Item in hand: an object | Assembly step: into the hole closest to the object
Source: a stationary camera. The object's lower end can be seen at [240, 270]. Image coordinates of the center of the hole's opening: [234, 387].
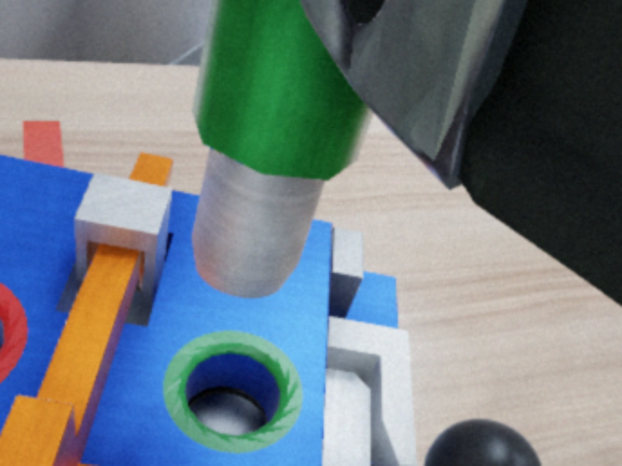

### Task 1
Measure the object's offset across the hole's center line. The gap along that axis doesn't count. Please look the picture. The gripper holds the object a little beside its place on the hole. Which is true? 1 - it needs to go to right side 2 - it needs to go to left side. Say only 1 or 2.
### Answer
1
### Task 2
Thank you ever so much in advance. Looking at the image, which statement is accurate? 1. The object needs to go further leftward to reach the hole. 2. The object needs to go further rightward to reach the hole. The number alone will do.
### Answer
2
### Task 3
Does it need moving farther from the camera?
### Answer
No.
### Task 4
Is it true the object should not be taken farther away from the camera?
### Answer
Yes
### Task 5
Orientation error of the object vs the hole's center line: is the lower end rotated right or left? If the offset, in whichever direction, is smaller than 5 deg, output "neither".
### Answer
neither
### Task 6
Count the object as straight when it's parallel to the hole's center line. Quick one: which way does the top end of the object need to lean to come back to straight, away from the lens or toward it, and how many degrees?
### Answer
Toward the lens, 12°
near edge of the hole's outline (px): [223, 433]
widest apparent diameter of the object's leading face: 95 px
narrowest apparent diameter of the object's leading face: 56 px
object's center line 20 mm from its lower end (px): [269, 160]
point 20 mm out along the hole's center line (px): [251, 326]
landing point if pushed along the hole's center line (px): [215, 379]
